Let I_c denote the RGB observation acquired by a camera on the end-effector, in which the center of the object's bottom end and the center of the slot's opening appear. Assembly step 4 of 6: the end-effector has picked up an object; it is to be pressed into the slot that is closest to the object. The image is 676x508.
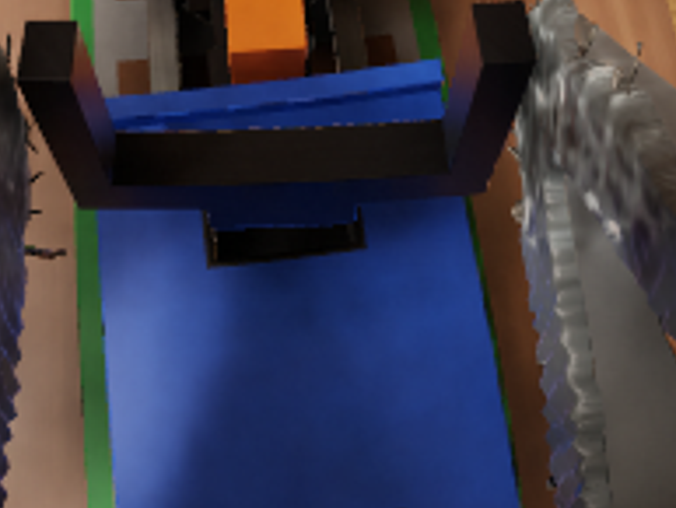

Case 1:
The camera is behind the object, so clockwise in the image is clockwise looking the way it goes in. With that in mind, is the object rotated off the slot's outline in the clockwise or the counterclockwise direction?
It's rotated off in the clockwise direction.
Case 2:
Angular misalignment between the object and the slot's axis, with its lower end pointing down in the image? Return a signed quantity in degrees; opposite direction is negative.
8.3
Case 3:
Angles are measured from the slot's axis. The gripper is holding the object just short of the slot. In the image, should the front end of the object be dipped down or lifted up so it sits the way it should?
up
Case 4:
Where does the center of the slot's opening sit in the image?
(282, 222)
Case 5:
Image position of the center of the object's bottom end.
(281, 206)
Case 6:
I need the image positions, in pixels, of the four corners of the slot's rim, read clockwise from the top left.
(207, 199), (349, 182), (358, 243), (213, 261)
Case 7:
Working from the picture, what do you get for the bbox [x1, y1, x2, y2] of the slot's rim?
[207, 182, 358, 261]
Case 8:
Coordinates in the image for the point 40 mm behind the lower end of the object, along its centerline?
(276, 59)
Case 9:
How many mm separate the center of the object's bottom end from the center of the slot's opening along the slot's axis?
Unclear from nearly end-on: about 0 to 12 mm. A side view would help.
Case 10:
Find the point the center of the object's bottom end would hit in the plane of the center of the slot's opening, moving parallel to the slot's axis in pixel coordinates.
(281, 222)
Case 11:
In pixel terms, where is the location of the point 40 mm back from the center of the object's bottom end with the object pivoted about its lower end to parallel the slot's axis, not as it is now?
(286, 109)
